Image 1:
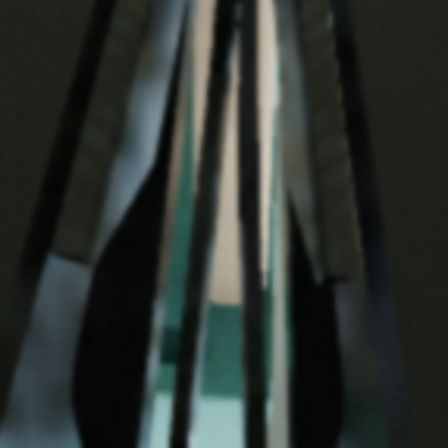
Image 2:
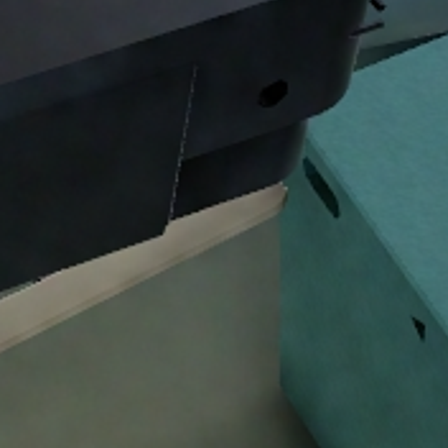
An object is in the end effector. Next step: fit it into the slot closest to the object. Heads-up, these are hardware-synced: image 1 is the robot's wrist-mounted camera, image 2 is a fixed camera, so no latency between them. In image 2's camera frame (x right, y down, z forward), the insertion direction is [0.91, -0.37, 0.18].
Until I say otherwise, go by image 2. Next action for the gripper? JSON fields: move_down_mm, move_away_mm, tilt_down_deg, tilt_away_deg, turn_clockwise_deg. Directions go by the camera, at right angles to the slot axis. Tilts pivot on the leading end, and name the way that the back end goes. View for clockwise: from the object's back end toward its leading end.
{"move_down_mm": 1.7, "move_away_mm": -6.4, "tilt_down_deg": -4, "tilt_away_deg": 1, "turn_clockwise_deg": 0}
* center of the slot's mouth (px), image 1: (164,345)
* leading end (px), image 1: (229,301)
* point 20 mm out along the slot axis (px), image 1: (178,218)
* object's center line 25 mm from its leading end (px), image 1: (233,123)
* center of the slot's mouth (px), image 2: (321,187)
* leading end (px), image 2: (284,185)
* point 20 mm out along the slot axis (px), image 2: (155,255)
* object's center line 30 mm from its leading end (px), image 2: (47,303)
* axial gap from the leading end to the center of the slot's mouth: 0.17 cm
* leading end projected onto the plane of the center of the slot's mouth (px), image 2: (298,179)
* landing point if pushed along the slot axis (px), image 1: (228,311)

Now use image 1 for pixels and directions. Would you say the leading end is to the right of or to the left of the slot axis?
right

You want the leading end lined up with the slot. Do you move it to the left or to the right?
left

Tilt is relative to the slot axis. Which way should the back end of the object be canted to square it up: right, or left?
It should be canted right.

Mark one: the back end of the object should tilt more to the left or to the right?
right
